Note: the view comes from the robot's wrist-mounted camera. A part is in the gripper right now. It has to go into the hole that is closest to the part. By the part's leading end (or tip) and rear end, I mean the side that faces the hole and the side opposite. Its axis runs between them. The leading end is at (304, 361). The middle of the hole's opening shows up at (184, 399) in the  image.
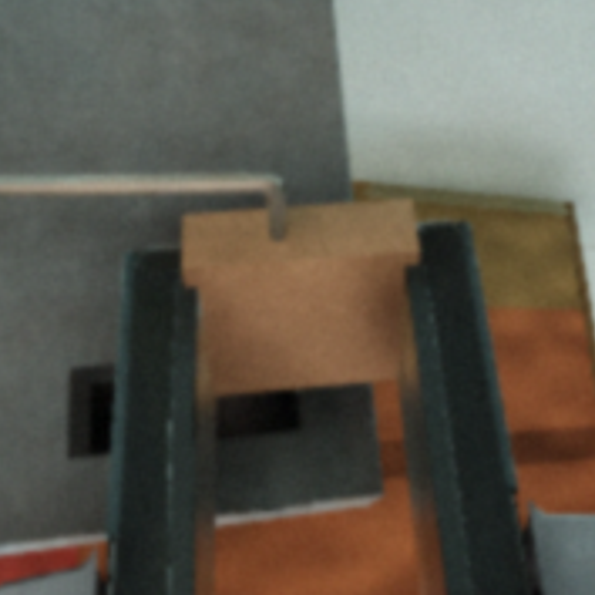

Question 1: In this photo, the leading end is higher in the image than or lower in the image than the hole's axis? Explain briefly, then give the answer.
Leading end at (304, 361), hole at (184, 399)
Gap along the axis ≈ 6.5 mm
Pushed straight in, it lands at (304, 370)
Its miss has a component of 29.8 px up in the image
Scale that way ≈ 9.88 px/mm
Offset = 29.8 / 9.88 = 3.0 mm
So: Higher
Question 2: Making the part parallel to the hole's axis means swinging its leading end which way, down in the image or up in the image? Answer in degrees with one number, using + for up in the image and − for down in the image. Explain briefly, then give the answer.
Leading end at (304, 361)
30 mm back along its center line: (299, 198)
If it were straight, that would be at (304, 309)
The difference has a component of 115.1 px up in the image
At about 12.11 px/mm, that's 115.1 / 12.11 = 9.5 mm
Its rear end leans asin(9.5 / 30) = 18° that way, so its leading end points down in the image
So: 18
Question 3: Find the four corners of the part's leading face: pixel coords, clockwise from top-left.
(204, 345), (400, 328), (406, 378), (203, 396)
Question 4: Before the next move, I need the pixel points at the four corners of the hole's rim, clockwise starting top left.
(69, 368), (294, 342), (300, 429), (67, 459)
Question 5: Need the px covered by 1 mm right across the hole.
9.3
